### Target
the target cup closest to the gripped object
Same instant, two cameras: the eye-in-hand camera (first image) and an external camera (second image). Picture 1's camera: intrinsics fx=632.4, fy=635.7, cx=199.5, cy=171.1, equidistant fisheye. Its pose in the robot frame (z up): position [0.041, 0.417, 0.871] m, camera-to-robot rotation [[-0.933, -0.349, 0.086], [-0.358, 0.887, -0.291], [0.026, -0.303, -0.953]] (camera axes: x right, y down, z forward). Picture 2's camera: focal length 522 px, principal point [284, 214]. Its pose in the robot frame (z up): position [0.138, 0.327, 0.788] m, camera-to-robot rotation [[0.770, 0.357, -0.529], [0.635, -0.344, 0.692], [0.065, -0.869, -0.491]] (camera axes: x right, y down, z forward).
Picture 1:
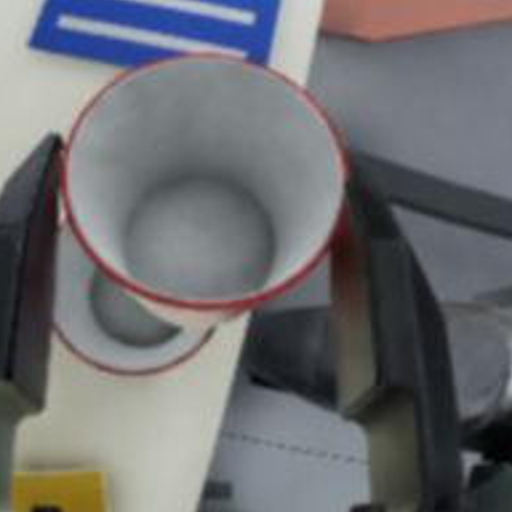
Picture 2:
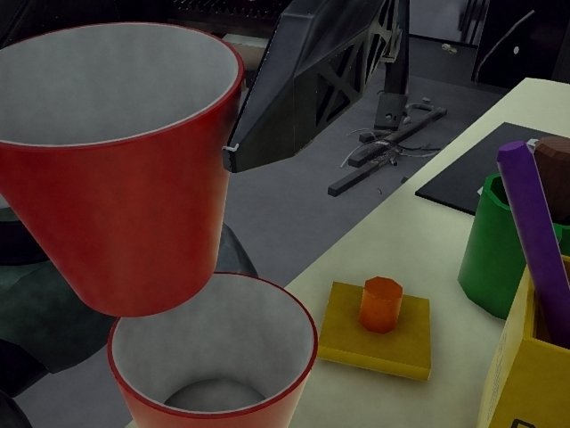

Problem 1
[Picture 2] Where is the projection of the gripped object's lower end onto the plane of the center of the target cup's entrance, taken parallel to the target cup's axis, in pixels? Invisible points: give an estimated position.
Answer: [150, 319]

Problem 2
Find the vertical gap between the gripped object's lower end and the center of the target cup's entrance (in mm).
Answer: 19 mm

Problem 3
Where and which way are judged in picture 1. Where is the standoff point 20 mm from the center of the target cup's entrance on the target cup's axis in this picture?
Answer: [127, 269]

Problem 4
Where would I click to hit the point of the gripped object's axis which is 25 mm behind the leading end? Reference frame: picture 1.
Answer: [201, 222]

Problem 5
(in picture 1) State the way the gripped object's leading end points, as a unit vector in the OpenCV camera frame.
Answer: [-0.03, 0.48, 0.88]

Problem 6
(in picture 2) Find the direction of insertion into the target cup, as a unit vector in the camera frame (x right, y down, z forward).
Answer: [-0.07, 0.87, 0.49]

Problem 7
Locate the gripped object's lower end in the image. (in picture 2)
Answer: [146, 262]

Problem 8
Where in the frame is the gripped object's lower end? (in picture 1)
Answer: [197, 262]

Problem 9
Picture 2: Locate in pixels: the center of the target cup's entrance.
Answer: [215, 332]

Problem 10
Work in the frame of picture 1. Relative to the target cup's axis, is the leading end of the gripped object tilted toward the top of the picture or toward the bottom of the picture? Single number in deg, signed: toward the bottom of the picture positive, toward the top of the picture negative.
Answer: 10.9

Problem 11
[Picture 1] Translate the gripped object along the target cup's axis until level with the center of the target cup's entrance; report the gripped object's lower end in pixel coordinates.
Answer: [196, 273]

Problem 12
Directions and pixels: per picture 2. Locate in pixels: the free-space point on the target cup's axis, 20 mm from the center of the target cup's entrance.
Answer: [215, 269]

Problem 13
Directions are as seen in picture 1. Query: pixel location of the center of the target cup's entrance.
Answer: [133, 280]

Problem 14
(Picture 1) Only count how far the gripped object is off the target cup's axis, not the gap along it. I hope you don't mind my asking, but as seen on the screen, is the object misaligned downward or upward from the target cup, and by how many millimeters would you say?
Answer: Upward, 2 mm

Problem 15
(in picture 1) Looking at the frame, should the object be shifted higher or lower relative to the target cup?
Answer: Lower

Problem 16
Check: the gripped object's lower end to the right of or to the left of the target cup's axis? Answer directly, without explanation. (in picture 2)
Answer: left

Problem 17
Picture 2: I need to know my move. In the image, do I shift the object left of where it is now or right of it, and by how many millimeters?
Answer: Right of it, 17 mm
